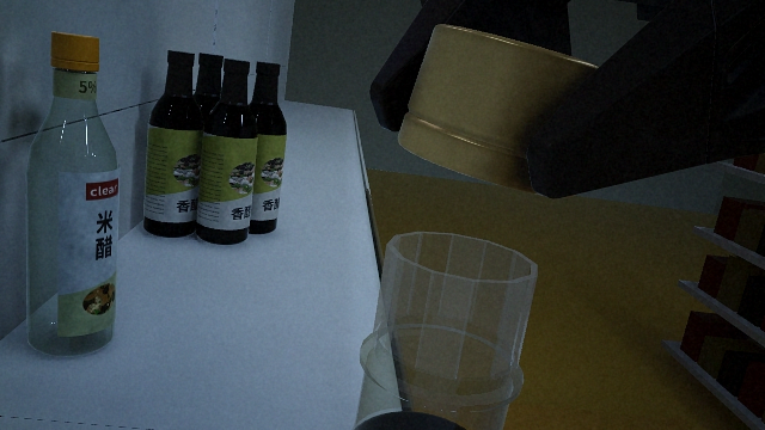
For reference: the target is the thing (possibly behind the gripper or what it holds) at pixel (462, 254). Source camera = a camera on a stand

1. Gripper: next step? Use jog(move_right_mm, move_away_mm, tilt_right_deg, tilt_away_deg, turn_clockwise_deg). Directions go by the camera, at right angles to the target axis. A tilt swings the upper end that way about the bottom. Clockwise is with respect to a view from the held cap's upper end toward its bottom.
jog(-1.3, 0.9, -7, -1, 0)
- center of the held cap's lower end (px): (485, 167)
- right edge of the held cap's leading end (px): (577, 195)
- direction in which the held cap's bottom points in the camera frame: [-0.27, 0.93, 0.25]
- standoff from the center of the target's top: 19 mm
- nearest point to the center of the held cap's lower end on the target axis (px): (478, 165)
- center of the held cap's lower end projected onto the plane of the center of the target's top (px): (468, 257)
